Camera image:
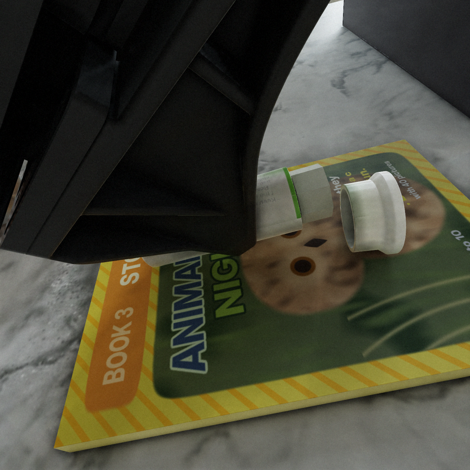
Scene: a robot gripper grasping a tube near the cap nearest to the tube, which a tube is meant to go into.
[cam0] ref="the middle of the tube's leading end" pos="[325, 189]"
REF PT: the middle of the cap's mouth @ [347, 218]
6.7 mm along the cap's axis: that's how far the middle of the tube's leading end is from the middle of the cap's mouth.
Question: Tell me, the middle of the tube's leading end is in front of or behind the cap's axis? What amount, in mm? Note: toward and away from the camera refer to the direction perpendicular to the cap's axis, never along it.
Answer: Hard to tell from this view: somewhere between 3 mm behind and 13 mm behind. A closer look or another angle would help.
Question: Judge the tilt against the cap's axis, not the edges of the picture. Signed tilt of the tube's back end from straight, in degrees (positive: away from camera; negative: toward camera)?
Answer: -4°
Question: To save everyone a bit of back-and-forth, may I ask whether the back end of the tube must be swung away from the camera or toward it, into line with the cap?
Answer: Away
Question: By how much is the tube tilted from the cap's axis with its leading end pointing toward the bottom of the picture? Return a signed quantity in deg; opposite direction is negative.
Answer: -6
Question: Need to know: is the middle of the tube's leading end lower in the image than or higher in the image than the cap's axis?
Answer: higher
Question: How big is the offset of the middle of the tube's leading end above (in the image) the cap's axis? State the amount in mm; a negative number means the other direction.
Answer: 14
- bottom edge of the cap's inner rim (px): [350, 248]
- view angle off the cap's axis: 80°
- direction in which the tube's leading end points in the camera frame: [0.96, -0.25, -0.13]
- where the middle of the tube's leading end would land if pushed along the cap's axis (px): [341, 187]
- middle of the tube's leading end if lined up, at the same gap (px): [330, 220]
